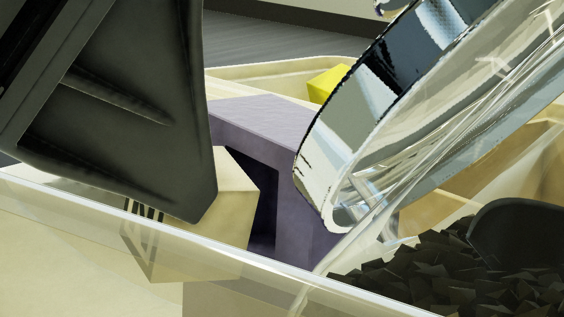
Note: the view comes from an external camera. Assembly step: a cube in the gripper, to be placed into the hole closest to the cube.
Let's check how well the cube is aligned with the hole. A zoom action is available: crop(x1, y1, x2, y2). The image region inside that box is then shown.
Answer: crop(50, 47, 320, 317)
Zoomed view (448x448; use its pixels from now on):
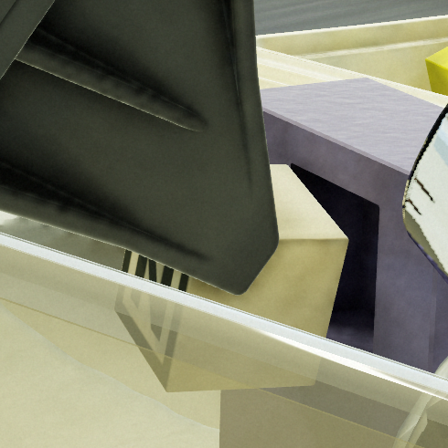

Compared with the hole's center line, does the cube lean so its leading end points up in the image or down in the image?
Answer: down

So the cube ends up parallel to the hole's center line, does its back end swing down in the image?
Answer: yes

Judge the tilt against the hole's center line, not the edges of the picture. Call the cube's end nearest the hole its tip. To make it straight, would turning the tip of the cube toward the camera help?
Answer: No

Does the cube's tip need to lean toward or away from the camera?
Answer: It needs to lean away from the camera.

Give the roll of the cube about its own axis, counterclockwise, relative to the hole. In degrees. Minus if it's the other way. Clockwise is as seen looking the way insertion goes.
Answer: -12
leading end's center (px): [301, 273]
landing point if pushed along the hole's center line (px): [324, 269]

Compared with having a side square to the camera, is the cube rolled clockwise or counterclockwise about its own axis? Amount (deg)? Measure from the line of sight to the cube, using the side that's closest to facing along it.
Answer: clockwise, 30°

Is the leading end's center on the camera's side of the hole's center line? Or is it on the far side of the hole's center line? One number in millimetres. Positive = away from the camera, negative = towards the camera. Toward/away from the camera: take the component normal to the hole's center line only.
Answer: 2.2

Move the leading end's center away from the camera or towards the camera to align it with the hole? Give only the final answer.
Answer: towards
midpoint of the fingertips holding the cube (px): [223, 220]
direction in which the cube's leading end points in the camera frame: [0.88, 0.00, 0.47]

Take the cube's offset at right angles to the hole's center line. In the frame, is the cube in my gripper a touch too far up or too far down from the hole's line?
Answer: down
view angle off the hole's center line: 58°
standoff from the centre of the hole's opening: 5.0 mm
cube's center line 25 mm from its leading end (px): [176, 276]
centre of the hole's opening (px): [330, 265]
